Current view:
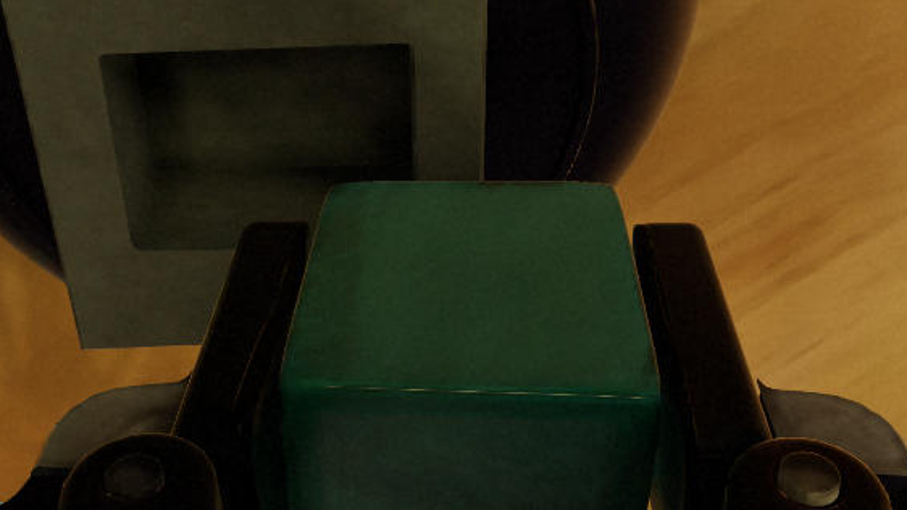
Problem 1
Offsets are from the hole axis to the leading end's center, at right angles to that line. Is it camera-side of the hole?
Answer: No.
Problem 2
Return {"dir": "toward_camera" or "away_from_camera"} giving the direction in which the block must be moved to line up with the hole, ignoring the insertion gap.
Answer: {"dir": "toward_camera"}
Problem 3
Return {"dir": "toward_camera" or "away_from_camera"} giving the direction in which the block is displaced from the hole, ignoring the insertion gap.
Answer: {"dir": "away_from_camera"}
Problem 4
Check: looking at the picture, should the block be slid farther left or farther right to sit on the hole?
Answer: Farther left
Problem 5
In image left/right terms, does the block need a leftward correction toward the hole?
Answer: Yes
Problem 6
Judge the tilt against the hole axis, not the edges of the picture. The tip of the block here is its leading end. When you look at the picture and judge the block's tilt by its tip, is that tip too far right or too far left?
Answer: The tip is too far right.
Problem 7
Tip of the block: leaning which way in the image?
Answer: Right
